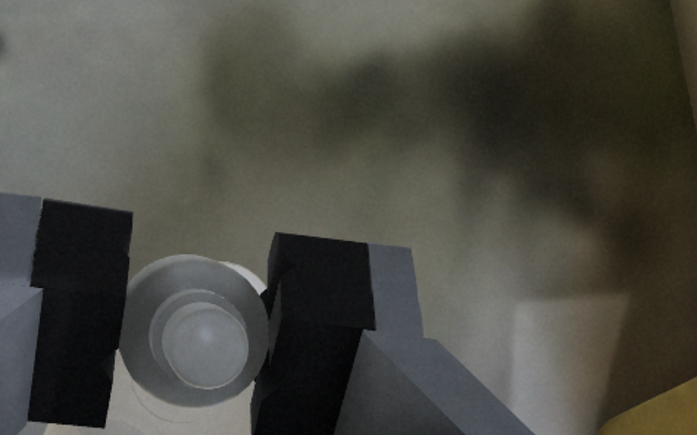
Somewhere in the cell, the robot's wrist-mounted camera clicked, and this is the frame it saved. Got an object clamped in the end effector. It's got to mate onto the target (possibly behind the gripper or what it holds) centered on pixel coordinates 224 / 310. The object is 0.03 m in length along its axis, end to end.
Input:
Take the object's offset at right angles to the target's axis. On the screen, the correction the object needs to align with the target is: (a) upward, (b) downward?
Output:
(a) upward
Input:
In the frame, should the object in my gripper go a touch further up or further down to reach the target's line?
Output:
up
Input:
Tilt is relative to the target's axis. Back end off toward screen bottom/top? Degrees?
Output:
Toward screen bottom, 19°
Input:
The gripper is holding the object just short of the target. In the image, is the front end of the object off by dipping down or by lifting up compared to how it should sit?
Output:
up
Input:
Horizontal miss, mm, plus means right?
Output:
-5 mm
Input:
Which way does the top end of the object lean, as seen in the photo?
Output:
Left
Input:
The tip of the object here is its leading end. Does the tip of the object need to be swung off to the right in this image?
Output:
No.
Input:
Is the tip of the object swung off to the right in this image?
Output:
Yes.
